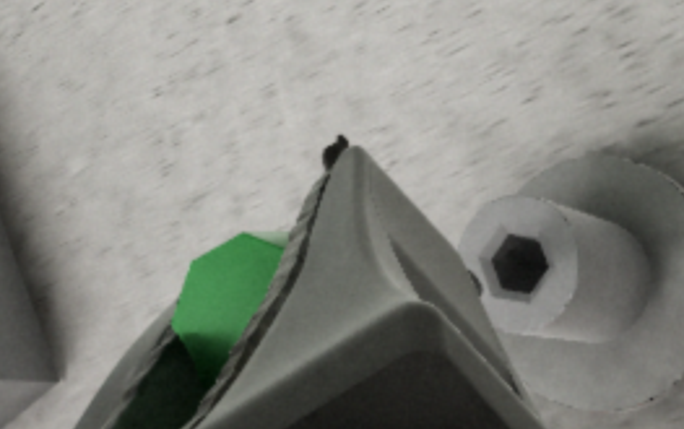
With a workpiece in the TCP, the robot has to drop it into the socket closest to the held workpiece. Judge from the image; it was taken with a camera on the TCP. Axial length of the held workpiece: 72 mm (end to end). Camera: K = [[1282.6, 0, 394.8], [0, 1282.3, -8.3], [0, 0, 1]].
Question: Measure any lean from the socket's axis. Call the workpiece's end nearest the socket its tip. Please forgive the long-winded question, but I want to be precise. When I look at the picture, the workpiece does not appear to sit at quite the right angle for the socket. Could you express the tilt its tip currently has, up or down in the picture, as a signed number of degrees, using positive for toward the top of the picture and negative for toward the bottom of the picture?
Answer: +5°
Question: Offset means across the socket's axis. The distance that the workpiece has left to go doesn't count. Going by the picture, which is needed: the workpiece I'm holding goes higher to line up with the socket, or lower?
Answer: higher
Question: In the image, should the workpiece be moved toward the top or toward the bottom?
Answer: Top
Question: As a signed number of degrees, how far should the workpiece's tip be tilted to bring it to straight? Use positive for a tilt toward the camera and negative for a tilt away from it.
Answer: +9°
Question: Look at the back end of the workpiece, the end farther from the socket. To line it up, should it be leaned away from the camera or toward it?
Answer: Away
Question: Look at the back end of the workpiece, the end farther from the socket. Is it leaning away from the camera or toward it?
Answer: Toward it
